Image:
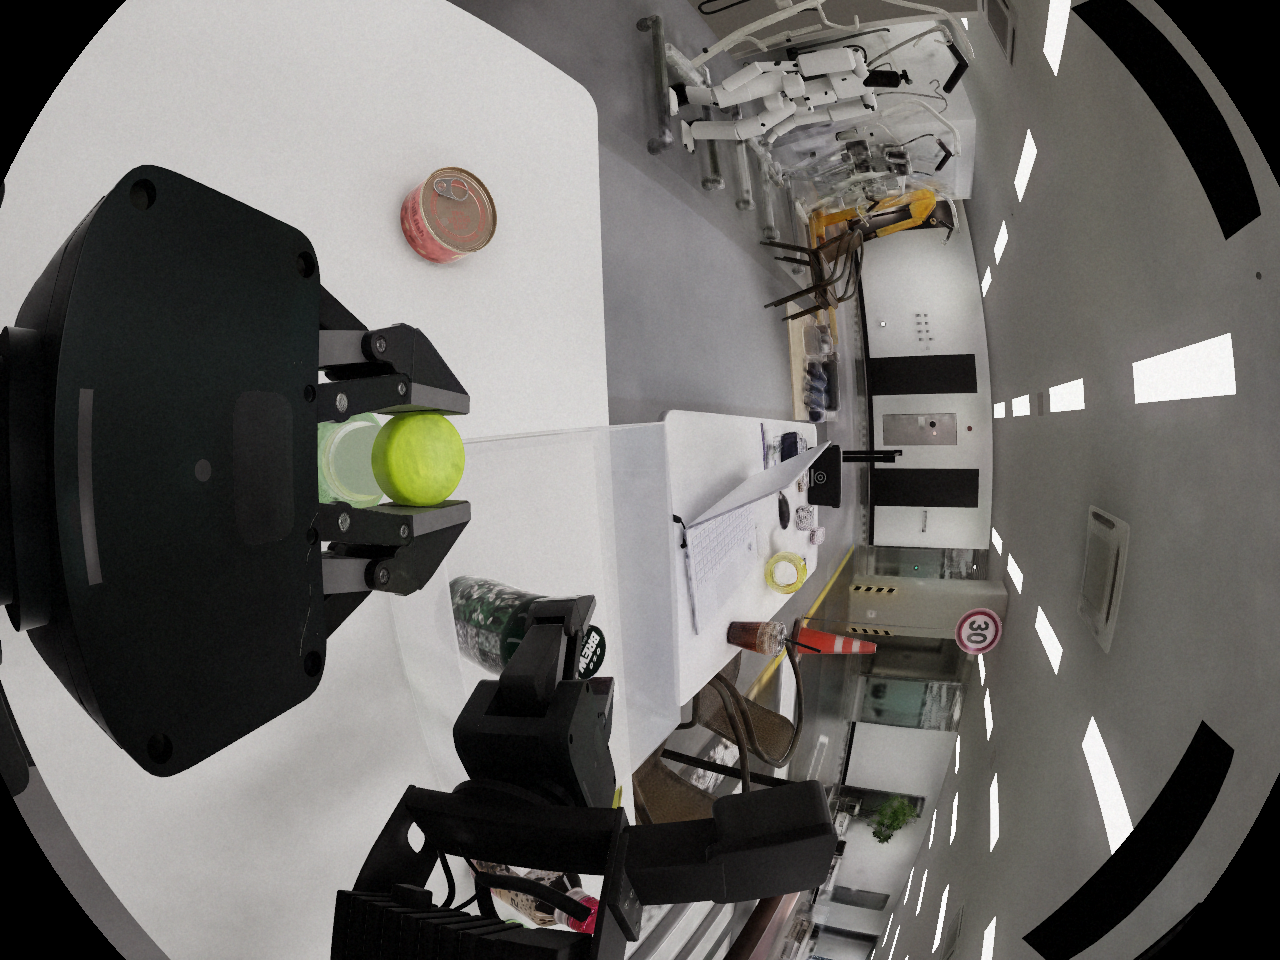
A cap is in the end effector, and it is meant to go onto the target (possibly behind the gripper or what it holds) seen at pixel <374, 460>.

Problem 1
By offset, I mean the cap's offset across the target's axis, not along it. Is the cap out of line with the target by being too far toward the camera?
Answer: No
